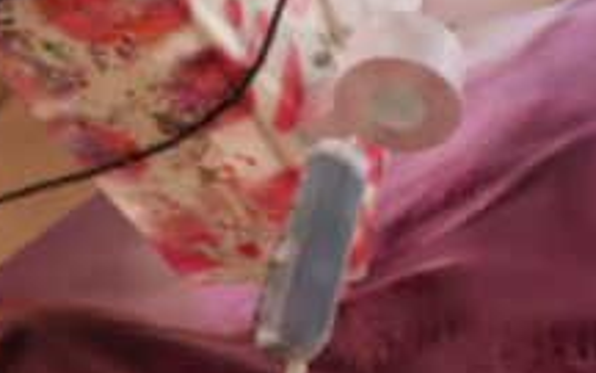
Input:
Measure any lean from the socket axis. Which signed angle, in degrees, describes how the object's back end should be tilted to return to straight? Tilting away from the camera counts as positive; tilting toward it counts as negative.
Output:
-9.6°
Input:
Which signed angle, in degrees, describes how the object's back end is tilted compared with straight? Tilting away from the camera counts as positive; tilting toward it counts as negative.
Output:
+9.6°
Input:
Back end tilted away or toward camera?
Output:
away
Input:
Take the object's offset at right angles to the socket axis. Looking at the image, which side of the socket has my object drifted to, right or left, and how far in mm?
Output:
Left, 15.5 mm
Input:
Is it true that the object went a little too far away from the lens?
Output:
No
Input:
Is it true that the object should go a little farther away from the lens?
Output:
Yes
